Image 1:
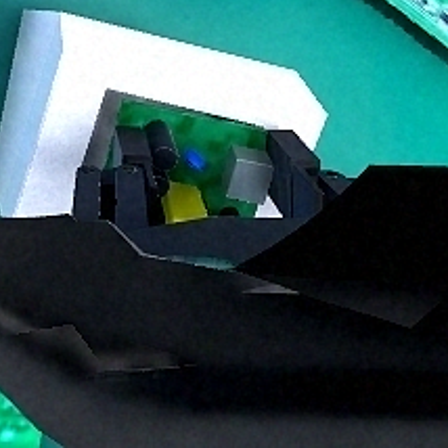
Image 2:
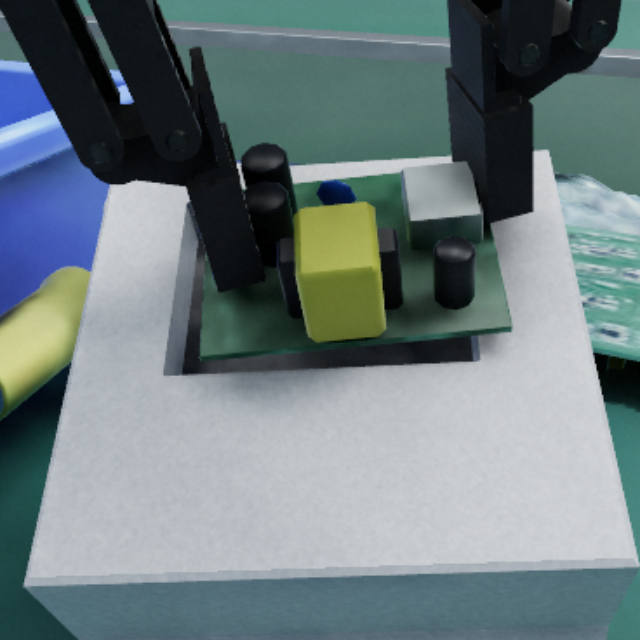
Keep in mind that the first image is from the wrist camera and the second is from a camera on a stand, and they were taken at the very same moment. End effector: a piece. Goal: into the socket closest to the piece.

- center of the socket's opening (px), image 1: (167, 161)
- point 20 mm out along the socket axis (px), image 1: (181, 210)
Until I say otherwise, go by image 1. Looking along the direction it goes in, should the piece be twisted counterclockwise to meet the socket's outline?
No.
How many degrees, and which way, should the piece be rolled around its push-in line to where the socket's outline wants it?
3° clockwise.
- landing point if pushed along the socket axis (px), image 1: (183, 162)
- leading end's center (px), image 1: (185, 168)
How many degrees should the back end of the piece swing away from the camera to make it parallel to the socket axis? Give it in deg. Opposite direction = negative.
1
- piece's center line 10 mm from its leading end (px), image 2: (343, 217)
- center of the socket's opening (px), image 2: (320, 274)
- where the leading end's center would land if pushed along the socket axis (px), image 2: (349, 268)
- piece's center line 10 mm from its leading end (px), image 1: (193, 191)
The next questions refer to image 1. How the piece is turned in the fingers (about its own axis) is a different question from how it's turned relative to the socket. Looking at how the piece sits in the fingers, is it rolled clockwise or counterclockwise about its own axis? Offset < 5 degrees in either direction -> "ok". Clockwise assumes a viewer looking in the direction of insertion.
clockwise
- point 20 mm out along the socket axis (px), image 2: (308, 191)
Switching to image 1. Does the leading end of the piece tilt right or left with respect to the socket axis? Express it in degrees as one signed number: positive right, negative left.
0
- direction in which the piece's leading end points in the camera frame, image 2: [0.10, 0.62, 0.78]
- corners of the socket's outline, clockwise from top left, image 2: (186, 202), (459, 186), (480, 361), (162, 376)
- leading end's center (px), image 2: (348, 259)
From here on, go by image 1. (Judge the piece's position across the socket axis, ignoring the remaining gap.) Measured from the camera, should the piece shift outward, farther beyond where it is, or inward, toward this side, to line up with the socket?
Inward
